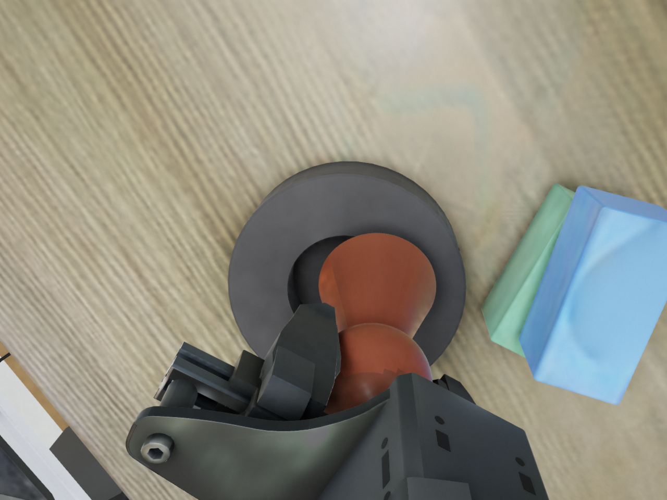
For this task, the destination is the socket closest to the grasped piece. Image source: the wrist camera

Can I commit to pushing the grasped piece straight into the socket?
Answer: Not yet. Swing the grasped piece's tail end 6° to the near side, pivoting on its leading end. Shift the grasped piece 11 mm left and 9 mm to the far side. Then guide it straight in.
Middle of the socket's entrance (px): [345, 291]
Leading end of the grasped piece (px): [377, 284]
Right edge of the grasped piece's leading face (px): [435, 291]
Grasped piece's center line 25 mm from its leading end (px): [375, 322]
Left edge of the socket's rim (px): [287, 284]
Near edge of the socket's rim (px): [351, 235]
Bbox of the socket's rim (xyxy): [287, 235, 403, 343]
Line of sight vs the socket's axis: 22°
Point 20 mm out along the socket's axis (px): [341, 313]
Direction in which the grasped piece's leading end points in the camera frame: [0.08, -0.42, 0.90]
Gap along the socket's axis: 14 mm
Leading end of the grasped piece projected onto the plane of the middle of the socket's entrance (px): [377, 270]
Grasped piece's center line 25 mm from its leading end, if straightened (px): [375, 314]
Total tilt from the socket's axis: 6°
